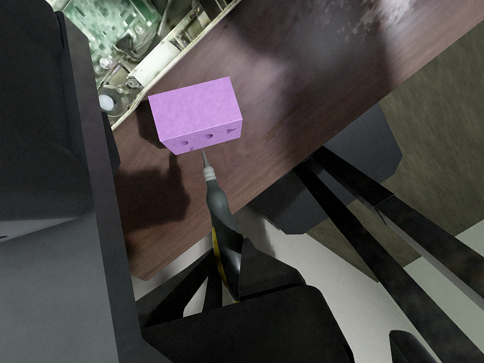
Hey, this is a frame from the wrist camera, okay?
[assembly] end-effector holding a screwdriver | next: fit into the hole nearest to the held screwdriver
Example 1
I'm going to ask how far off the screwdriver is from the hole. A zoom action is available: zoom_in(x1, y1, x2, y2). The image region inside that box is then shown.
zoom_in(140, 100, 240, 200)
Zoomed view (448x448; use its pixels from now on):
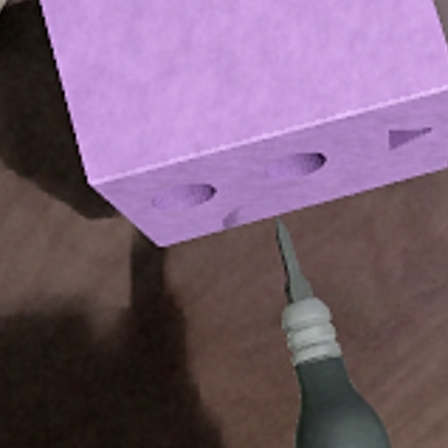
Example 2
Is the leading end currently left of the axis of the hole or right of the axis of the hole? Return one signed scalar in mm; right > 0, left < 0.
-5.1
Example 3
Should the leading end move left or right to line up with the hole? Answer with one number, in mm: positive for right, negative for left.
5.1
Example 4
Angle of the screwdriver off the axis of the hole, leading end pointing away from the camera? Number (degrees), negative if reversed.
0.1
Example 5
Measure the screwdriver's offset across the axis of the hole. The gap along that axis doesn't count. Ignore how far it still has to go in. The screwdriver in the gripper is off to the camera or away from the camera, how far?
To the camera, 2.6 mm.
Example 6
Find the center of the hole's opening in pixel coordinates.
(295, 166)
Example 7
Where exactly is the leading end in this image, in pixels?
(277, 217)
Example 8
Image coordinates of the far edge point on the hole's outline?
(298, 177)
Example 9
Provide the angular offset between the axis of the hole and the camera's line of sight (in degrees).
68.6°
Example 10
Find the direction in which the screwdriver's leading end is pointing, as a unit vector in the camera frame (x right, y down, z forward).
[-0.29, -0.95, 0.11]
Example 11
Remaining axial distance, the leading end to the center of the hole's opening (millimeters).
8.5 mm
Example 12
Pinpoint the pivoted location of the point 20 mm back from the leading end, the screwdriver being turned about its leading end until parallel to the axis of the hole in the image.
(311, 334)
